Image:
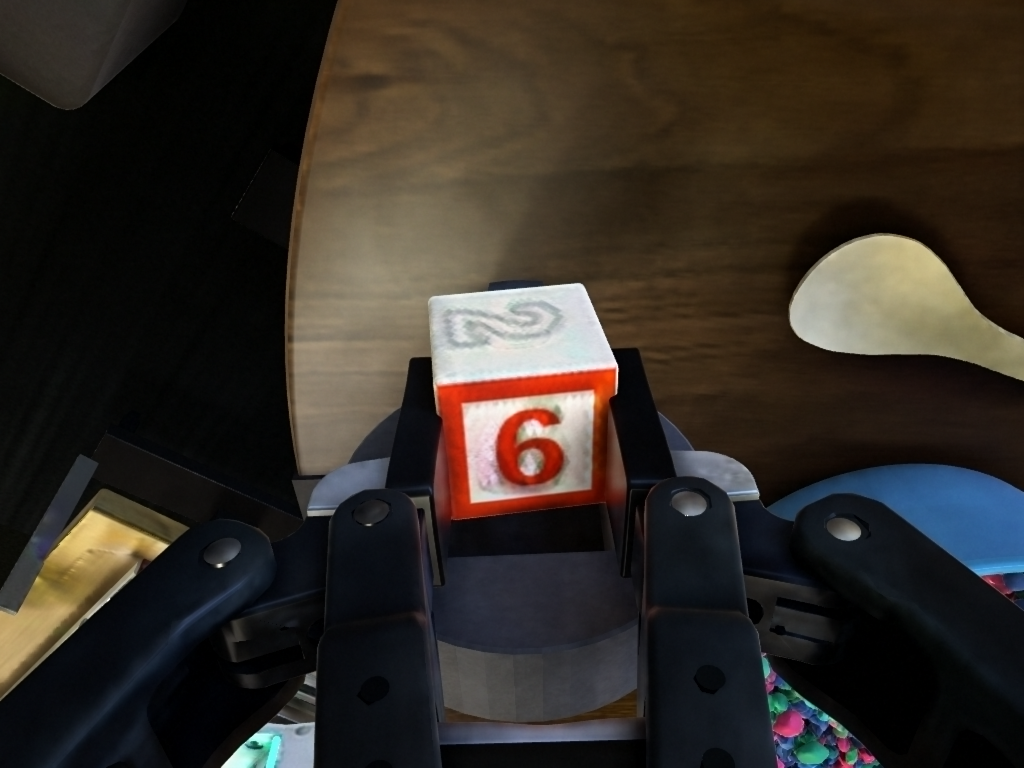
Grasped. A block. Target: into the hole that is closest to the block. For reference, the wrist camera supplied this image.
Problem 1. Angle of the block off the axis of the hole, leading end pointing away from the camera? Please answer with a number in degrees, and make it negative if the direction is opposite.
-6

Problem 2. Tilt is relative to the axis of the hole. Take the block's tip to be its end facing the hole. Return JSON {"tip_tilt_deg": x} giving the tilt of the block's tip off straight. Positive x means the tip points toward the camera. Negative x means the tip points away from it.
{"tip_tilt_deg": 6}

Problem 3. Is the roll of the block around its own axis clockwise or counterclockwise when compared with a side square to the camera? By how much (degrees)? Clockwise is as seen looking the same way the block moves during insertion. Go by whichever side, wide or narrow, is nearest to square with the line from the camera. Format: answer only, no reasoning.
6 deg counterclockwise

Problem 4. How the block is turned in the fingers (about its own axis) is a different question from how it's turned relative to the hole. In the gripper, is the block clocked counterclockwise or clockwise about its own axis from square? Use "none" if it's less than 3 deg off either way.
counterclockwise

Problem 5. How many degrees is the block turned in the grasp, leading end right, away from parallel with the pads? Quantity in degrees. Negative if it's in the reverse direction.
0

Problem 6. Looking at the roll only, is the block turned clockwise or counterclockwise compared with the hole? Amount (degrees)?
6 deg counterclockwise

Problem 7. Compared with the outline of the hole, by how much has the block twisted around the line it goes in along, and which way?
Anticlockwise, 6°.

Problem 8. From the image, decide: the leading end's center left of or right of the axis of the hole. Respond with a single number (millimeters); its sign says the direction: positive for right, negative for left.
0

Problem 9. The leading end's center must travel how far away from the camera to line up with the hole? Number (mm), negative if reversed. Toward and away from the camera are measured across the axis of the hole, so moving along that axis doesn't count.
0
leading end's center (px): (521, 460)
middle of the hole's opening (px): (522, 485)
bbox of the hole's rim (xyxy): [432, 424, 616, 557]
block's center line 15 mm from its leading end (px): (519, 396)
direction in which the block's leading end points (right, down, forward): [0.03, 0.83, 0.56]
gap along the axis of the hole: 7 mm
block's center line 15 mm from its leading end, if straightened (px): (519, 401)
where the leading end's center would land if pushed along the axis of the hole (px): (522, 486)
